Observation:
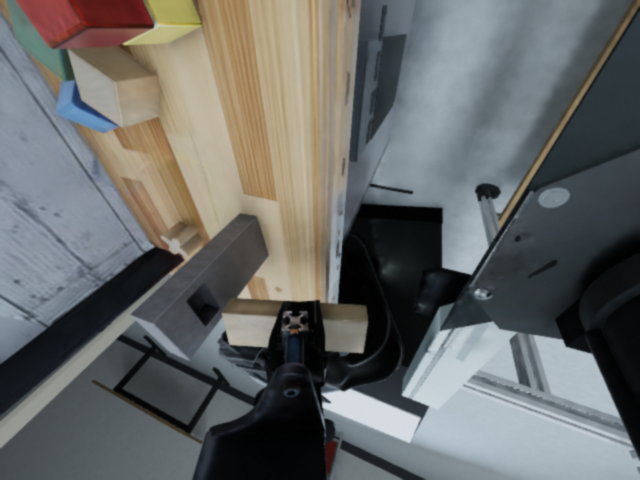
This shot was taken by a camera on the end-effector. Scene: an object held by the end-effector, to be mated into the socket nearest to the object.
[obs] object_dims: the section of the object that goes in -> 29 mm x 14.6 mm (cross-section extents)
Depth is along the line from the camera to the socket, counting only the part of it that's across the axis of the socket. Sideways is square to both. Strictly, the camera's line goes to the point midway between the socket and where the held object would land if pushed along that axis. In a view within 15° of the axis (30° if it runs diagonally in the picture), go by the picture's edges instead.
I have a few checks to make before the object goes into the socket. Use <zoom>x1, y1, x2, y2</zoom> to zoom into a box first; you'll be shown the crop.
<zoom>80, 170, 380, 470</zoom>
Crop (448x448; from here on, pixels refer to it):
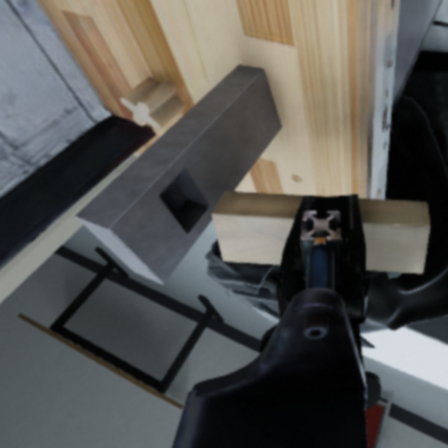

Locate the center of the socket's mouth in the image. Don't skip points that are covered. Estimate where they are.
[186, 201]

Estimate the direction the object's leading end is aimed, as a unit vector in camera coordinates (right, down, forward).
[-1.00, -0.05, 0.07]

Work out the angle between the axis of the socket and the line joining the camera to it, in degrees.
50

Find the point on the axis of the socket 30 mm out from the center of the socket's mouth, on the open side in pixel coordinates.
[240, 219]

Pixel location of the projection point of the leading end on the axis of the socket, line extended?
[223, 213]

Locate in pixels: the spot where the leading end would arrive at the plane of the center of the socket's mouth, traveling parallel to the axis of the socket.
[186, 213]

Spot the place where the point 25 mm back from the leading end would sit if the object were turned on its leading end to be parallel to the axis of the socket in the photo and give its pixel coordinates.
[271, 242]

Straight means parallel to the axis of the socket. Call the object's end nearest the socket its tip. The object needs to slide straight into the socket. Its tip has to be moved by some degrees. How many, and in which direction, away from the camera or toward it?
11 degrees, away from the camera.

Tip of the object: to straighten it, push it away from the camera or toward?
Away

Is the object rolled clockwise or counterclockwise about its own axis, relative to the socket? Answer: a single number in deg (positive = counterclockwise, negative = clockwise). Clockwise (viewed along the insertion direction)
-13

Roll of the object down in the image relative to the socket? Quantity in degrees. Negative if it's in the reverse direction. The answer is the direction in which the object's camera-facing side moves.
-13

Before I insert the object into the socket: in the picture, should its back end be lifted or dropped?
Dropped

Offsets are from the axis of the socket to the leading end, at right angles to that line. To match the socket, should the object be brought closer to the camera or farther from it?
Closer

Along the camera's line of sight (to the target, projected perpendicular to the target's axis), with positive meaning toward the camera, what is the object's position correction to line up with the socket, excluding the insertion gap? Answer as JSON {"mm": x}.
{"mm": 3.5}
